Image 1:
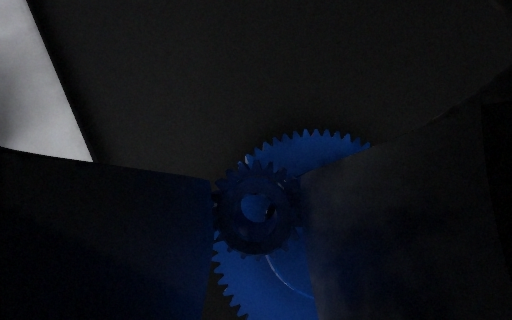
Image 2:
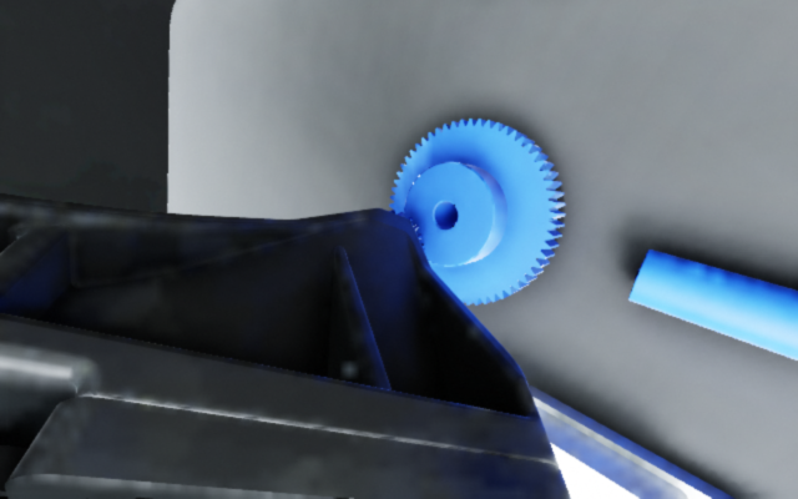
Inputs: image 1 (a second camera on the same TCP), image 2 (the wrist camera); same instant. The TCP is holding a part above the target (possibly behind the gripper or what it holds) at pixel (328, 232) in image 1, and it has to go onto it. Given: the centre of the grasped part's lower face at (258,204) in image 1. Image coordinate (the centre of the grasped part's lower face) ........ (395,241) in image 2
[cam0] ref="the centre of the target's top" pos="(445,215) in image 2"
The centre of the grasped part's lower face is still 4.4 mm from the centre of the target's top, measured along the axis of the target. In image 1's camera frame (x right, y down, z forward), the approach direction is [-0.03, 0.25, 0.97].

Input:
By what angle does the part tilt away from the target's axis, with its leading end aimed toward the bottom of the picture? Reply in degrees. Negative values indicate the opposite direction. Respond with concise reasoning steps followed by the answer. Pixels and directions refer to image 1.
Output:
Leading end at (258,204)
20 mm back along its center line: (255,217)
If it were straight, that would be at (262,191)
The difference has a component of 25.5 px toward the bottom of the picture
At about 5.07 px/mm, that's 25.5 / 5.07 = 5.0 mm
Its back end leans asin(5.0 / 20) = 14° that way, so its leading end points toward the top of the picture
Answer: -14
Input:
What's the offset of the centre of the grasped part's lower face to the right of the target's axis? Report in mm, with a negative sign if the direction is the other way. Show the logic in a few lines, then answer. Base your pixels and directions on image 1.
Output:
Leading end at (258,204), target at (328,232)
Gap along the axis ≈ 4.4 mm
Pushed straight on, it lands at (257,207)
Its miss has a component of 70.5 px left
Scale that way ≈ 3.88 px/mm
Offset = 70.5 / 3.88 = 18.2 mm
Answer: -18.2
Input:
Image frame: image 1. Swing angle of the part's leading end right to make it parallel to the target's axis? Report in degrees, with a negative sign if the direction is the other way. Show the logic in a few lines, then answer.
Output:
Leading end at (258,204)
20 mm back along its center line: (255,217)
If it were straight, that would be at (262,191)
The difference has a component of 6.9 px left
At about 5.08 px/mm, that's 6.9 / 5.08 = 1.4 mm
Its back end leans asin(1.4 / 20) = 4° that way, so its leading end points right
Answer: -4
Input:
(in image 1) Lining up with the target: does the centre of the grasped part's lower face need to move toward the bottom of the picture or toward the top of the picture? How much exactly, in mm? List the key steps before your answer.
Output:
Leading end at (258,204), target at (328,232)
Gap along the axis ≈ 4.4 mm
Pushed straight on, it lands at (257,207)
Its miss has a component of 25.1 px toward the top of the picture
Scale that way ≈ 3.92 px/mm
Offset = 25.1 / 3.92 = 6.4 mm
Answer: 6.4 mm down
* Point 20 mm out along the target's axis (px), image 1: (349,226)
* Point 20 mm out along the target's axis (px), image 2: (408,216)
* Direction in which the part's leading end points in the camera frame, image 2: [0.47, -0.32, 0.82]
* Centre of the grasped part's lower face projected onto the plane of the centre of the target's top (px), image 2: (402,240)
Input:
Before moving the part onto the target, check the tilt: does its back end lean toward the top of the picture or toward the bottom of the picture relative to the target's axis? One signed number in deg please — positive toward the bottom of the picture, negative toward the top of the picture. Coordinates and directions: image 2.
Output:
13
